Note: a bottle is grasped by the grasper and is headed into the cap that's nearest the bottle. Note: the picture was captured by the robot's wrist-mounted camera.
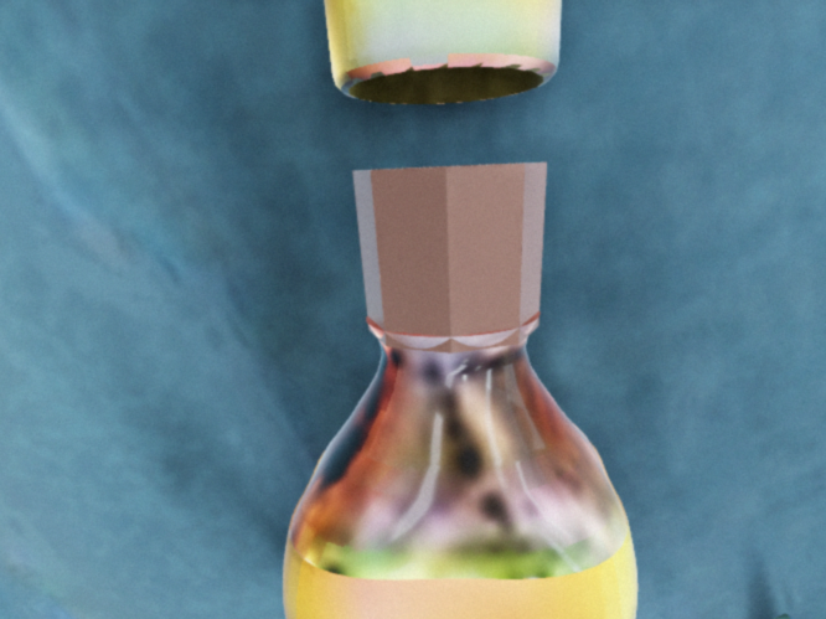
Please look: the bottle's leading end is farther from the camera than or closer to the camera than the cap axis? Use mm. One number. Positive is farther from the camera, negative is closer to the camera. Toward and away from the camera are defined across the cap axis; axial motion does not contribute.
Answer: -9.6
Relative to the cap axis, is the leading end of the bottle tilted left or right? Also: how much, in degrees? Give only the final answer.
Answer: right, 1°
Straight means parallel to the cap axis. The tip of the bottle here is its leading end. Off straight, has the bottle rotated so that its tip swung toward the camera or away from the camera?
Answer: Toward the camera
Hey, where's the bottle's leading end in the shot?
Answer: [448, 166]
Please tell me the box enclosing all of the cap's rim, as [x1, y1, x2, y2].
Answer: [348, 66, 544, 103]
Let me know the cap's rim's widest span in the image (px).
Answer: 196 px
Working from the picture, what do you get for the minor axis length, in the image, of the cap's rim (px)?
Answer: 36 px
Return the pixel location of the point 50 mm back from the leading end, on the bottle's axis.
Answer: [456, 471]
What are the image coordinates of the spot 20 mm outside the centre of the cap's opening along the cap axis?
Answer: [450, 233]
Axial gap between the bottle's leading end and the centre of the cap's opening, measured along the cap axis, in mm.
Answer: 10.7 mm
